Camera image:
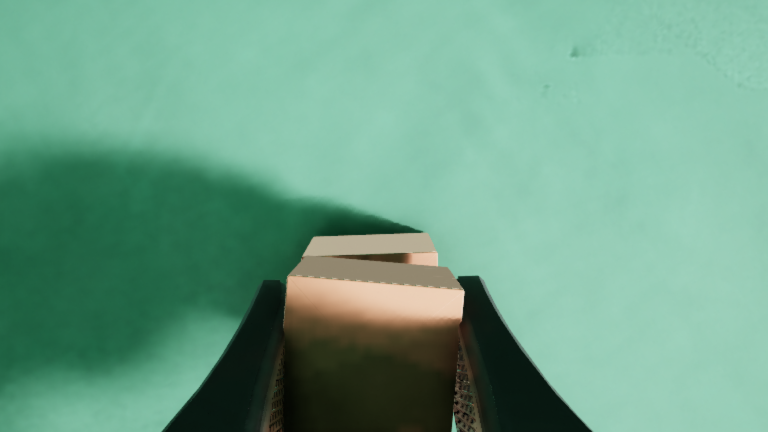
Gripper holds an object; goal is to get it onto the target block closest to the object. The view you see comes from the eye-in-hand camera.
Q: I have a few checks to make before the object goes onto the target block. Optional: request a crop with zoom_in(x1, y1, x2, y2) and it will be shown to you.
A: zoom_in(250, 142, 540, 432)
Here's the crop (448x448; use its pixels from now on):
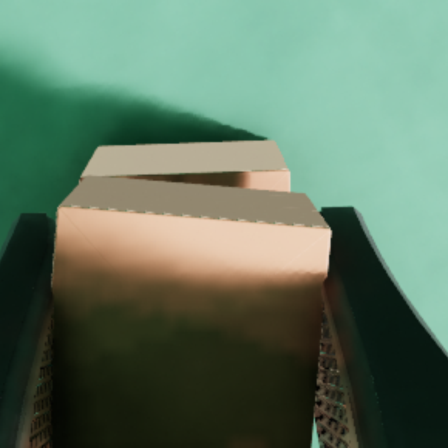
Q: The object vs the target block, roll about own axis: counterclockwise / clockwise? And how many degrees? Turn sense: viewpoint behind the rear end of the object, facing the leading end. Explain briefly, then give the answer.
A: Across its leading end, its midline runs from [77, 280] to [297, 298]
Matched to the target block, that would run from [77, 293] to [298, 285]
So it's rolled about 7° clockwise
Final answer: 7 deg clockwise
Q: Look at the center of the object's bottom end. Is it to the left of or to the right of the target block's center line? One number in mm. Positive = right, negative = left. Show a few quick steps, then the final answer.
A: Leading end at [187, 289], target block at [188, 272]
Gap along the axis ≈ 8.5 mm
Pushed straight on, it lands at [188, 272]
Its miss has a component of 0.3 px left
Scale that way ≈ 6.83 px/mm
Offset = 0.3 / 6.83 = 0.0 mm
Final answer: 0.0
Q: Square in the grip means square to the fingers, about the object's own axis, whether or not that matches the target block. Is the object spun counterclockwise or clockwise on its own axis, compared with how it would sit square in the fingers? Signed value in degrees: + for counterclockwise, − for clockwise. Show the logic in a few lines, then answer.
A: Across its leading end, its midline runs from [77, 280] to [297, 298]
Square in the fingers, that would run from [77, 291] to [298, 286]
So it's rolled about 6° clockwise
Final answer: -6
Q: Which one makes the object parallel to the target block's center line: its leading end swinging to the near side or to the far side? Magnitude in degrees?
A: 4 deg to the near side
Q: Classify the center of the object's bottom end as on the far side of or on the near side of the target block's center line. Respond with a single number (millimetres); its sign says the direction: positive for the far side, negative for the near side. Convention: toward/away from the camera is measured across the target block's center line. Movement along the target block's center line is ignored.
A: 0.0
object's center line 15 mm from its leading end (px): [185, 315]
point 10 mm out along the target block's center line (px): [187, 292]
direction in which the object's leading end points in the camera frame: [0.00, -0.06, 1.00]
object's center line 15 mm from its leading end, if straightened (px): [186, 323]
